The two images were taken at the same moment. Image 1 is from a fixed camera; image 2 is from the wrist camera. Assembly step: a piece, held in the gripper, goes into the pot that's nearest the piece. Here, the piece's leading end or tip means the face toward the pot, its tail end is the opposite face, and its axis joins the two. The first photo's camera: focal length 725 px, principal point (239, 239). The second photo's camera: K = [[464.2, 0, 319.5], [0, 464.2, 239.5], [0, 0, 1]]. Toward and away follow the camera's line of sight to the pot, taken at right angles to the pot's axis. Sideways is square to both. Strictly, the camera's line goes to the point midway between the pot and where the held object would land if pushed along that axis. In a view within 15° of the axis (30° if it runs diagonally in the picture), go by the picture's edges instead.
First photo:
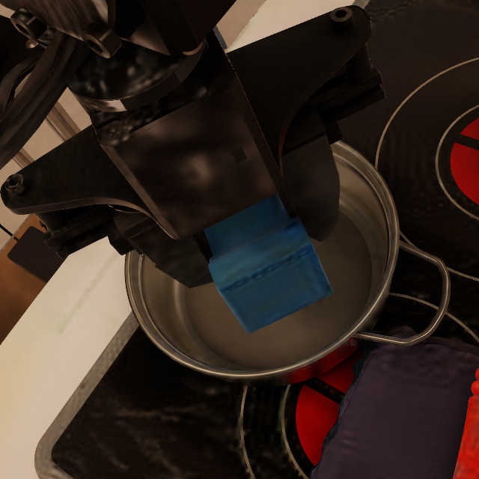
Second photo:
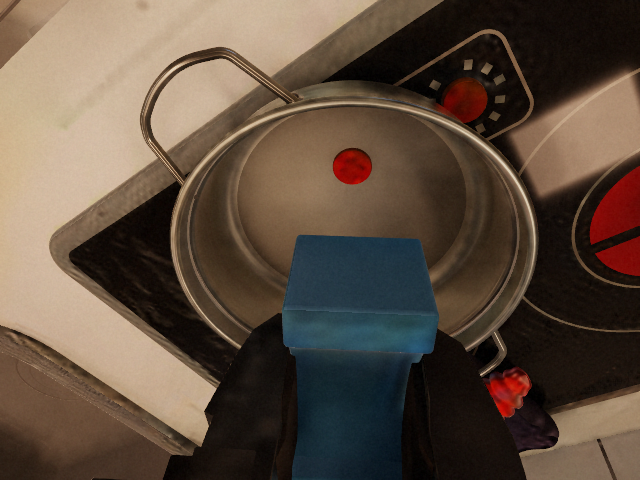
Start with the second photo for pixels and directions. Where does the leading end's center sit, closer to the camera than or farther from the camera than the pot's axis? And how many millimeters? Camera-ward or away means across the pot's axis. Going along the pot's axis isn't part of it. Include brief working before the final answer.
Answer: The second photo: leading end at (352, 333), pot at (349, 272)
The first photo: leading end at (258, 243), pot at (254, 240)
Let g be the gap along the axis, d the offset away from the second photo's camera, and s the offset to the right in the second photo
s ≈ 1.3 mm
In the second photo it looks 16.3 mm out along the axis: 0.66 g + 0.75 d - 0.01 s = 16.3
In the first photo it looks -1.4 mm out along the axis: 0.54 g - 0.84 d - 0.04 s = -1.4
Solving: g = 13.2 mm, d = 10.1 mm
Answer: Farther, 10.1 mm

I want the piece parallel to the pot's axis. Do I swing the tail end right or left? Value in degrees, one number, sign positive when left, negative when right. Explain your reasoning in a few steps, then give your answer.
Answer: Leading end at (352, 333)
20 mm back along its center line: (352, 392)
If it were straight, that would be at (352, 398)
The difference has a component of 0.7 px right
At about 4.29 px/mm, that's 0.7 / 4.29 = 0.2 mm
Its tail end leans asin(0.2 / 20) = 1° that way, so its leading end points left
Answer: 1

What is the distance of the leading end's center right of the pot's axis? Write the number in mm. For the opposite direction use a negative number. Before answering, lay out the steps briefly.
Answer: Leading end at (352, 333), pot at (349, 272)
Gap along the axis ≈ 13.2 mm
Pushed straight in, it lands at (353, 299)
Its miss has a component of 4.5 px right
Scale that way ≈ 3.51 px/mm
Offset = 4.5 / 3.51 = 1.3 mm
Answer: 1.3

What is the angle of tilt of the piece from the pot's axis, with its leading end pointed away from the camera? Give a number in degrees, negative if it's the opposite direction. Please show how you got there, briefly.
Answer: If it were straight, the piece would be seen about 49° from end-on
It's seen about 42° from end-on
Its tail end leans 49 - 42 = 7° closer to the camera, so its leading end points farther from the camera
Answer: 7
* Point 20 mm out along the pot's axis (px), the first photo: (238, 212)
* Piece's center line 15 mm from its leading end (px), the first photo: (244, 216)
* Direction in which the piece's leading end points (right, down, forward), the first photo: [0.32, 0.56, 0.77]
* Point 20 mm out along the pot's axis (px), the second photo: (348, 327)
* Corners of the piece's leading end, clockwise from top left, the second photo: (296, 232), (421, 236), (396, 413), (300, 408)
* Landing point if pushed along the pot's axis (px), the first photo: (269, 261)
